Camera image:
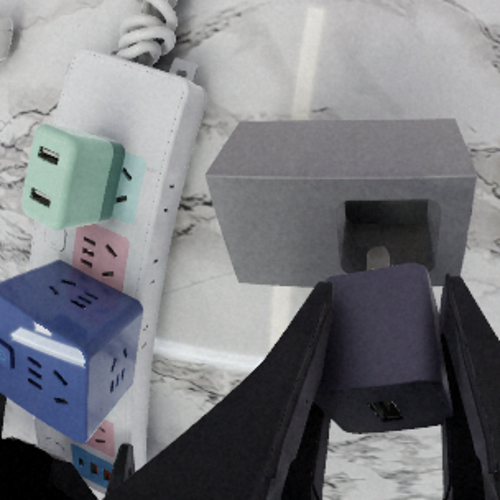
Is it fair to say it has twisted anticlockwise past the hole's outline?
Yes
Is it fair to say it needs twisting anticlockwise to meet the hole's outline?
No
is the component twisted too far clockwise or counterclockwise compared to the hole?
counterclockwise
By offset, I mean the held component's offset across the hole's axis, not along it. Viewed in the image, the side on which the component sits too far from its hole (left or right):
Left
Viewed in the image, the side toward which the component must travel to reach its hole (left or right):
Right
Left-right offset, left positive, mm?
2 mm
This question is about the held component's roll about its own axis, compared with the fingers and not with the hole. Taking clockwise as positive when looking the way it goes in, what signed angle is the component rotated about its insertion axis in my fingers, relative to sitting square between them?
-14°
